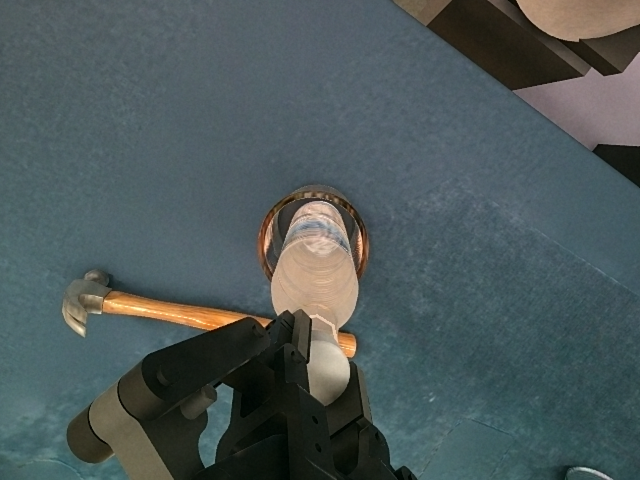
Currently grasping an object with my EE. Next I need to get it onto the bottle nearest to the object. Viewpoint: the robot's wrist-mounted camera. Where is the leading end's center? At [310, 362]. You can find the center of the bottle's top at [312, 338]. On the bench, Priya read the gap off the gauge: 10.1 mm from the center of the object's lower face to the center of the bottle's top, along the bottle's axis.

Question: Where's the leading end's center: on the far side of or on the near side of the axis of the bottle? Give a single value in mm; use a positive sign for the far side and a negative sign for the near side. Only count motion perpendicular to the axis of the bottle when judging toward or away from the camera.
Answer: 6.6
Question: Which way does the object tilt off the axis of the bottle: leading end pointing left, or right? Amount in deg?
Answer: Left, 11 deg
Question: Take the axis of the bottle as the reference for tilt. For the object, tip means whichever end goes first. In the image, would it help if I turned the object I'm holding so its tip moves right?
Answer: Yes
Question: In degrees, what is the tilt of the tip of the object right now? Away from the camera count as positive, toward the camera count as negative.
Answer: +8°
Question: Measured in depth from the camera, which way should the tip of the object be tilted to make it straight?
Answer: Toward the camera
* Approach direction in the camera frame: [0.01, -0.26, 0.97]
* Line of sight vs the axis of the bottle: 28 deg
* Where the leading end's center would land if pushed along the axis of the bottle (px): [311, 350]
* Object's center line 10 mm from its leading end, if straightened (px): [309, 374]
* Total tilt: 14 deg
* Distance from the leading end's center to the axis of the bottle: 6.6 mm
